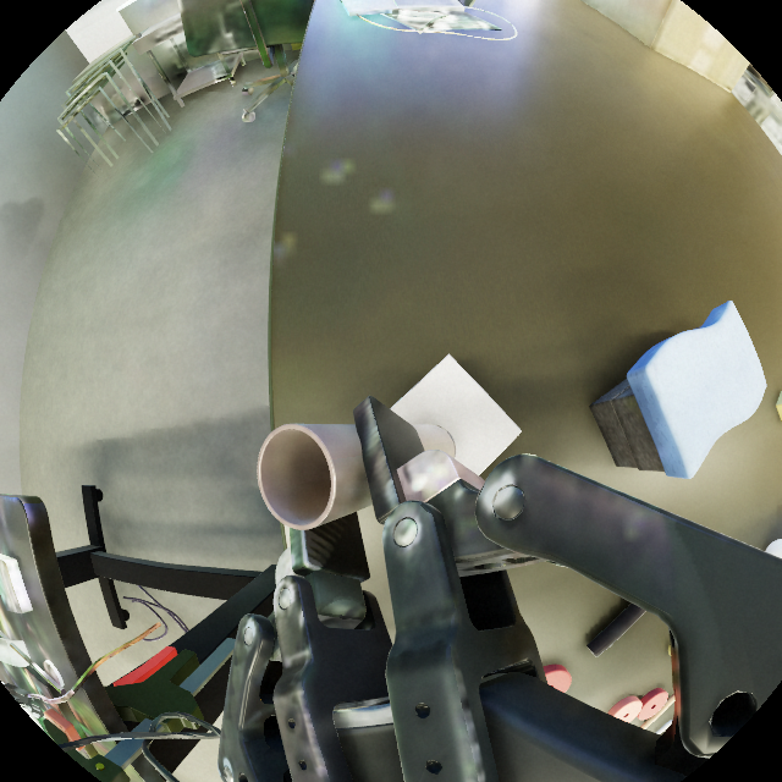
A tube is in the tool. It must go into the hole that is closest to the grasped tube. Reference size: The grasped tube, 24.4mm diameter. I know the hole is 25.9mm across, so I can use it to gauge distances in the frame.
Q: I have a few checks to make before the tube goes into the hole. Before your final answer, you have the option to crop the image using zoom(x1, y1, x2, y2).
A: zoom(280, 290, 570, 580)
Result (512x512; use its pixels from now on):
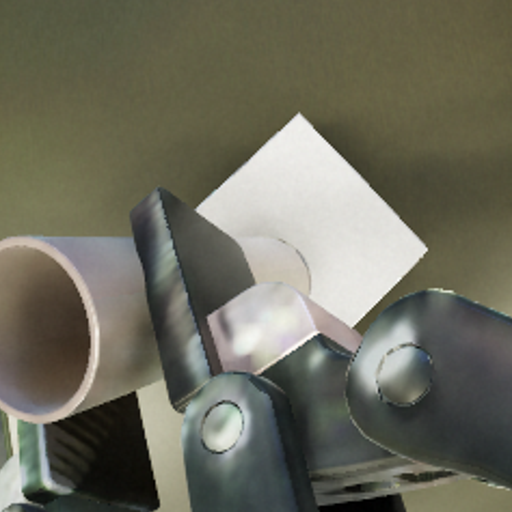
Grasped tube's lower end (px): [263, 284]
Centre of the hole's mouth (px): [263, 283]
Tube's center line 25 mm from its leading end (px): [225, 293]
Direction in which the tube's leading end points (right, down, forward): [0.44, 0.09, 0.89]
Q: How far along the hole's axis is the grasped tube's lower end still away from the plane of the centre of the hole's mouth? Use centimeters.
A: Hard to tell from nearly end-on: about 0.20 to 1.90 cm. A side view would help.
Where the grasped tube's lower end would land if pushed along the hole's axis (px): [262, 284]
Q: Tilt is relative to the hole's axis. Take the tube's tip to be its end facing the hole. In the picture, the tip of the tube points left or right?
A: right
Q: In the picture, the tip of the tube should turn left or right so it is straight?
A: left
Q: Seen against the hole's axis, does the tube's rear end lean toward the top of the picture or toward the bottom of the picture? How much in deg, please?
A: 3° down
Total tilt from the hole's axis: 24°
